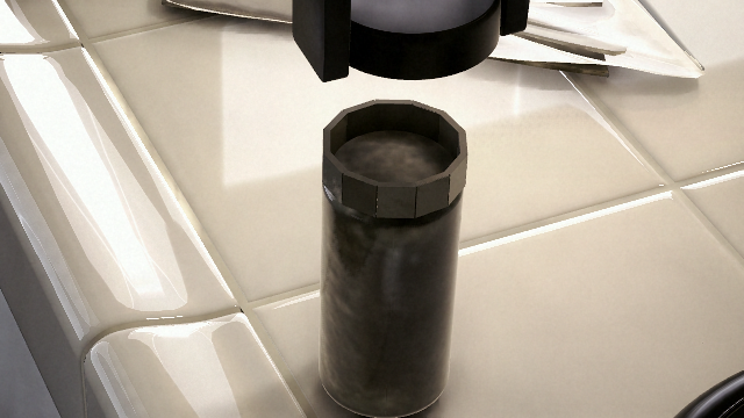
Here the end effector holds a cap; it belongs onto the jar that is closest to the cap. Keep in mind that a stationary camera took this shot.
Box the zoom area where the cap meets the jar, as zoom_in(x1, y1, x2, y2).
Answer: zoom_in(300, 0, 560, 260)
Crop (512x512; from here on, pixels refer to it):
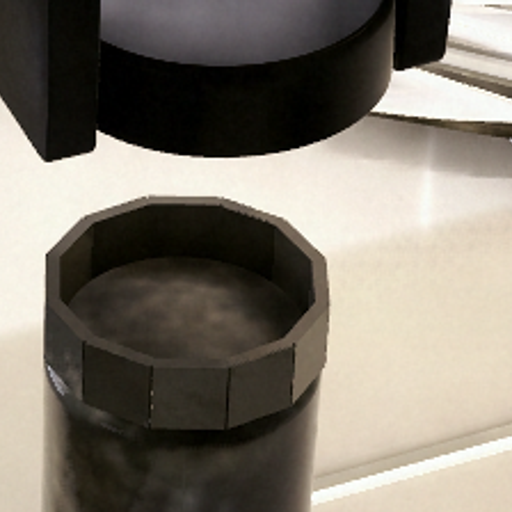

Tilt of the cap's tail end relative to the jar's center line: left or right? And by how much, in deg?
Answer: left, 3°

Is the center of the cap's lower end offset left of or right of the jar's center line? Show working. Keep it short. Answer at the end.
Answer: Bottom at [219, 65], jar at [186, 277]
Gap along the axis ≈ 33.1 mm
Pushed straight on, it lands at [207, 265]
Its miss has a component of 20.0 px right
Scale that way ≈ 7.34 px/mm
Offset = 20.0 / 7.34 = 2.7 mm
So: right

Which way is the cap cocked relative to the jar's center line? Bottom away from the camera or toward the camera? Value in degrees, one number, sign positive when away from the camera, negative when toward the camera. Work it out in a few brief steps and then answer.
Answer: If it were straight, the cap would be seen about 55° from end-on
It's seen about 58° from end-on
Its tail end leans 58 - 55 = 3° away from the camera, so its bottom points toward the camera
So: -3

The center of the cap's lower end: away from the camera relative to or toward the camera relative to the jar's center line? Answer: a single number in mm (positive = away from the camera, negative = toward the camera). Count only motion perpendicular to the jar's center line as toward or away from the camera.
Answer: 3.0
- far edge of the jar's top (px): [191, 190]
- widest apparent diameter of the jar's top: 286 px
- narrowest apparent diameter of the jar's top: 175 px
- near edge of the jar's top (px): [180, 370]
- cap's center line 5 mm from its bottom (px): [219, 32]
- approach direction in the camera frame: [-0.04, 0.77, 0.64]
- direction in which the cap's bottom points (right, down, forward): [0.01, 0.80, 0.60]
